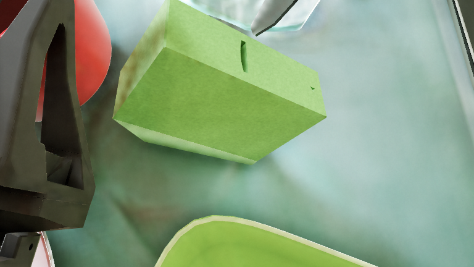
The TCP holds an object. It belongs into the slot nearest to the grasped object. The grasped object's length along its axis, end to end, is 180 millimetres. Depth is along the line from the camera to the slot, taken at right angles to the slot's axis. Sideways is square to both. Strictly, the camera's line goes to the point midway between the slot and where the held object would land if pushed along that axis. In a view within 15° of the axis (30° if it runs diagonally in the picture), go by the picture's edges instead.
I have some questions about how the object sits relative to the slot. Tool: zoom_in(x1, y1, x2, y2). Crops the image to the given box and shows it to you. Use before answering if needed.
zoom_in(200, 0, 300, 100)
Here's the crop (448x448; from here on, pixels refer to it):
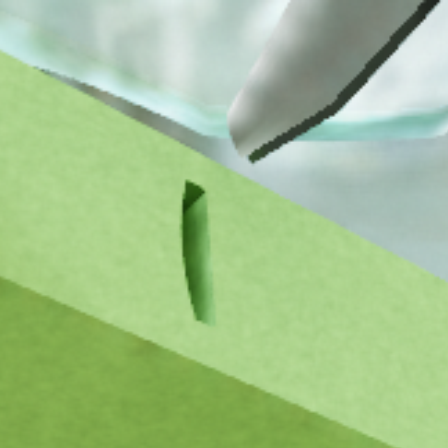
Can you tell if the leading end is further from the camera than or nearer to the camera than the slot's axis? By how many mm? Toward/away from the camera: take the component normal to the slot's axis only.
nearer, 5.3 mm
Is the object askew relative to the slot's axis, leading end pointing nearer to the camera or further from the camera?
nearer
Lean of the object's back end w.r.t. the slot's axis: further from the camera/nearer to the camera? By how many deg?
further, 8.5°
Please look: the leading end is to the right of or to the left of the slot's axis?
left
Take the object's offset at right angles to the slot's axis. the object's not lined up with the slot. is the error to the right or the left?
to the left
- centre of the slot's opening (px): (196, 250)
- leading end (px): (236, 135)
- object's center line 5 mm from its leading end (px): (279, 87)
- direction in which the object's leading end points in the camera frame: [-0.60, 0.55, 0.58]
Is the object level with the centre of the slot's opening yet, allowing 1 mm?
no
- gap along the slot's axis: 13.5 mm
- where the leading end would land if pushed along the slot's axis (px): (136, 241)
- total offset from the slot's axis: 6.7 mm
